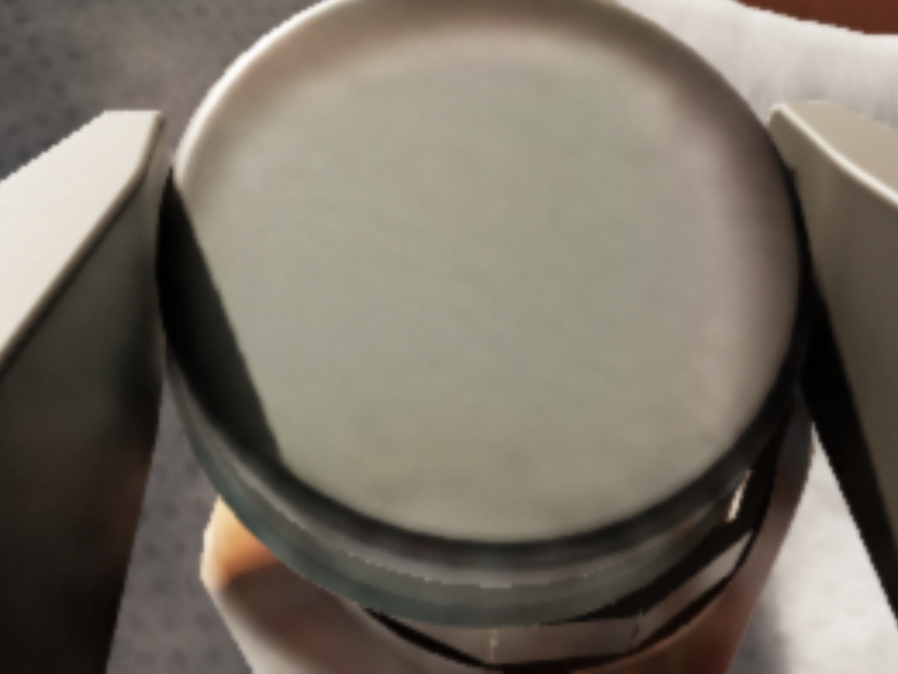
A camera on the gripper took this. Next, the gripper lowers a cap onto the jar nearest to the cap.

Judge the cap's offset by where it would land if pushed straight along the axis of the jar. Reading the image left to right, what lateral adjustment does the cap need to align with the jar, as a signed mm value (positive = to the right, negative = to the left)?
+4.5 mm

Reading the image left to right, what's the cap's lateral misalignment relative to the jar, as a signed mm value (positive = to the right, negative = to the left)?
-4.5 mm

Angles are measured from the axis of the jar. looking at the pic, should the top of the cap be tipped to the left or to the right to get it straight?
left

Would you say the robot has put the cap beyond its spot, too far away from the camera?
Yes
